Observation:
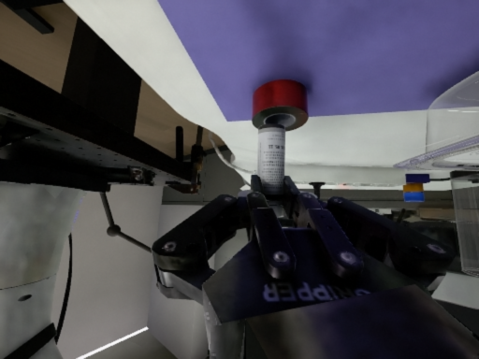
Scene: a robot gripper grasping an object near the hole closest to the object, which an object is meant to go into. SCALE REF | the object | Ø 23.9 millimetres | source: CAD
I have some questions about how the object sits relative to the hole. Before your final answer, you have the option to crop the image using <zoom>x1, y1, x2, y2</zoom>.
<zoom>190, 80, 340, 230</zoom>
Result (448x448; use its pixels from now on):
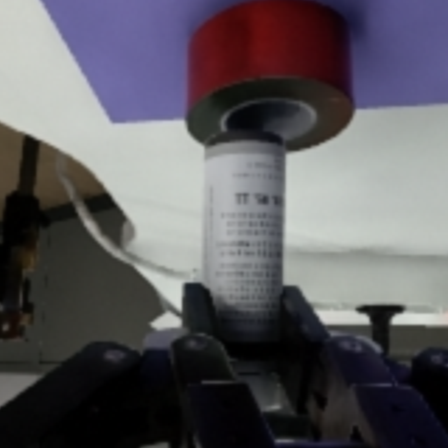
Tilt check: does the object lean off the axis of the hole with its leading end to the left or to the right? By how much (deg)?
1 degree right
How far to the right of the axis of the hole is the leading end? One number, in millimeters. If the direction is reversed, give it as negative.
-6.8
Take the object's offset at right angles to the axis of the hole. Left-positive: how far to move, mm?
-6.8 mm
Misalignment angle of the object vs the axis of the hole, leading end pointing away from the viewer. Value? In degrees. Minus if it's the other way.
-10
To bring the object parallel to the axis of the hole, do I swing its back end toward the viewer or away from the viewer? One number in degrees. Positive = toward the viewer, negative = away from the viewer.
+10
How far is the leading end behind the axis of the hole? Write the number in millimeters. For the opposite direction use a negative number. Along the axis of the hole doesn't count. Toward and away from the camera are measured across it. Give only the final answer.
-11.4
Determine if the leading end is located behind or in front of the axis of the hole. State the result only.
In front
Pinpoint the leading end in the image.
[244, 139]
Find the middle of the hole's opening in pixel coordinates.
[267, 122]
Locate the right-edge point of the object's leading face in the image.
[285, 138]
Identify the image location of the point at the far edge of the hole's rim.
[266, 141]
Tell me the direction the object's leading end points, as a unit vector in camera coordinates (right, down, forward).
[0.02, -1.00, -0.01]
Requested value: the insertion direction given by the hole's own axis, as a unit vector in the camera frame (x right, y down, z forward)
[0.04, -0.99, 0.16]
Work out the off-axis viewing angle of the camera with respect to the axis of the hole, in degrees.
63
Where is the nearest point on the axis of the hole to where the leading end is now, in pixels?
[267, 154]
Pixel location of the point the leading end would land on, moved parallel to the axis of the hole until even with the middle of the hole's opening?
[245, 106]
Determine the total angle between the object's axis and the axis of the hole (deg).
10
